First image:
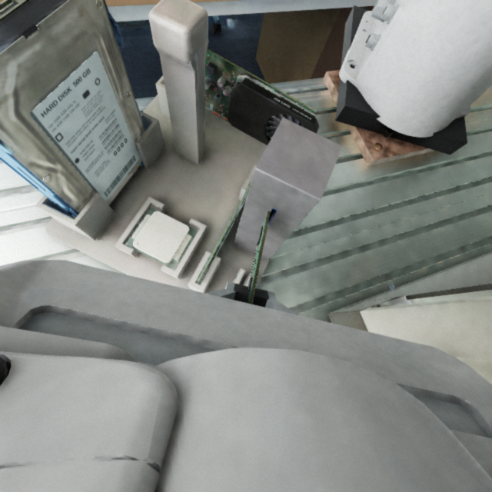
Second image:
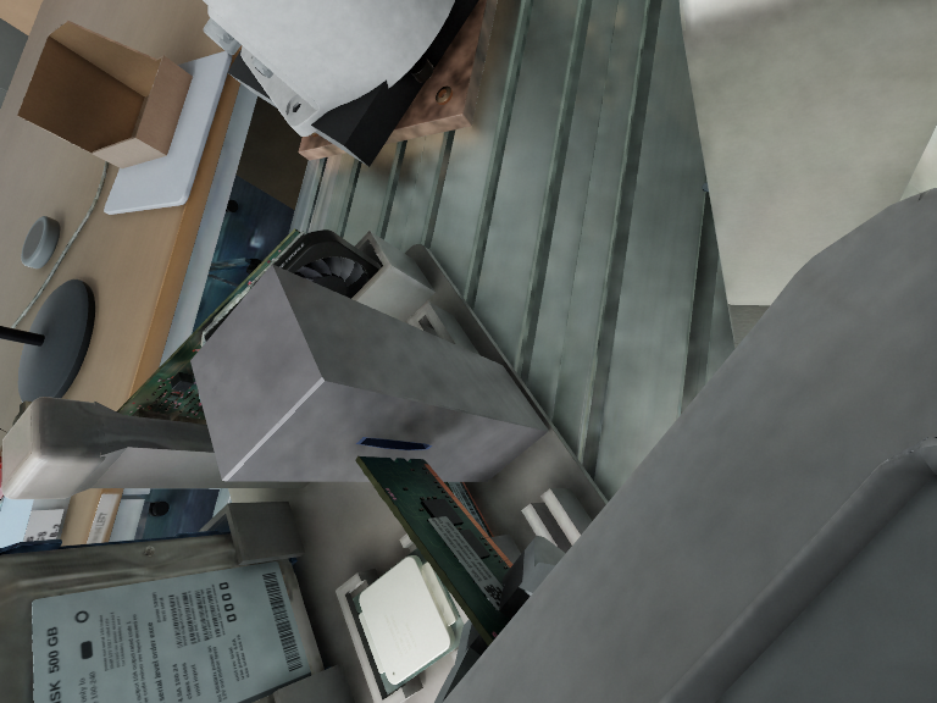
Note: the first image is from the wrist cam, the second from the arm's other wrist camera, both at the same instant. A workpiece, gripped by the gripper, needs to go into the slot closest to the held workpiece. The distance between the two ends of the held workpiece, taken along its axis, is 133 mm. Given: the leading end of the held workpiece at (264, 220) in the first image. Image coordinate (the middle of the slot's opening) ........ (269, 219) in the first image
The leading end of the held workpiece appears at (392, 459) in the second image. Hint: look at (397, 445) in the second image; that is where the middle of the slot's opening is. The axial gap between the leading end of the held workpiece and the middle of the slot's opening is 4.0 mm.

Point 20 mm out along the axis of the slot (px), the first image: (257, 242)
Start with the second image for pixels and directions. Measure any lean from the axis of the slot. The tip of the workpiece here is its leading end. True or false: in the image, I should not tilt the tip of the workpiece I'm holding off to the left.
True
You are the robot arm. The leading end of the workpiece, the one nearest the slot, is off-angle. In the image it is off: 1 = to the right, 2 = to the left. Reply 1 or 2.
2
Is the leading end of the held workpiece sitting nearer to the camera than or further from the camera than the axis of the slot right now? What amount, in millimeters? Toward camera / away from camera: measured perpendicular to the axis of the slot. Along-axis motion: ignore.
Nearer, 1.1 mm
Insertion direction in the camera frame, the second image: [-0.48, -0.72, 0.50]
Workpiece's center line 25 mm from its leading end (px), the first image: (258, 253)
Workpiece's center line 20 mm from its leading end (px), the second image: (429, 506)
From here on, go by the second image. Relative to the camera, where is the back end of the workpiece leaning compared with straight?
Toward the camera
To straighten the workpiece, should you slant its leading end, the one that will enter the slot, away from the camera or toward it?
toward
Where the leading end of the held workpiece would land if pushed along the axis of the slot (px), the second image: (387, 448)
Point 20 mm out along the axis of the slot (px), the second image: (424, 500)
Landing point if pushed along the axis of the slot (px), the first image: (267, 216)
